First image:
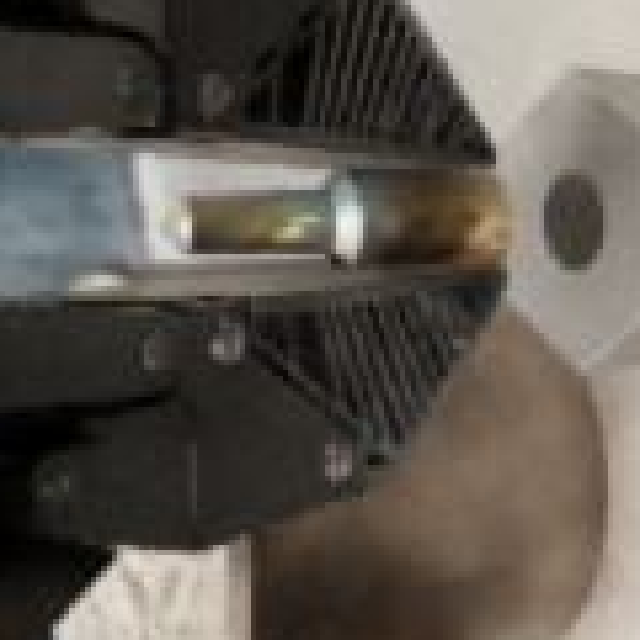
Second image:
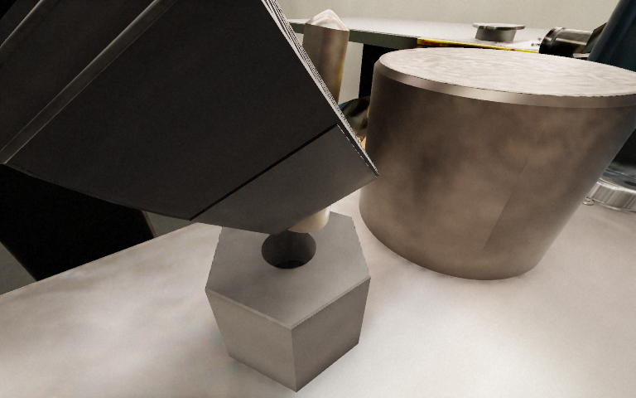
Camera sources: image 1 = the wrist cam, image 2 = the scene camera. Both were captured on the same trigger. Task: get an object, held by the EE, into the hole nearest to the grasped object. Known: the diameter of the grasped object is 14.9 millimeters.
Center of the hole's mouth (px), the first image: (573, 221)
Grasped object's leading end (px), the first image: (489, 218)
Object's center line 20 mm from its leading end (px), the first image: (353, 221)
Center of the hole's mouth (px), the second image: (289, 247)
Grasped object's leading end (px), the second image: (299, 213)
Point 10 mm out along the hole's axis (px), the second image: (287, 220)
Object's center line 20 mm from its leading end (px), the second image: (310, 141)
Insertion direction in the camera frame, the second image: [-0.01, 0.81, 0.58]
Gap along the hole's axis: 12.7 mm
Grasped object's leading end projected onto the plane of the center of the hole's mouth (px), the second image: (301, 248)
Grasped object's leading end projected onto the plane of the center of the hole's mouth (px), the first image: (559, 217)
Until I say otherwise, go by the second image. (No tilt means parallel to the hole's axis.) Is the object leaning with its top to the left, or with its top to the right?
Top to the right
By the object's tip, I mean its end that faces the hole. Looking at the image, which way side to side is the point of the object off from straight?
Left
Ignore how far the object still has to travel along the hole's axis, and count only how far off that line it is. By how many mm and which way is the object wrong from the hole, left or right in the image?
3.5 mm right
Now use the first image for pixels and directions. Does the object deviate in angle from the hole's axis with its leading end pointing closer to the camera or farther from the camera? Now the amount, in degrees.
8° closer
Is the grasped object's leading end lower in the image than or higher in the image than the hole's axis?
Higher
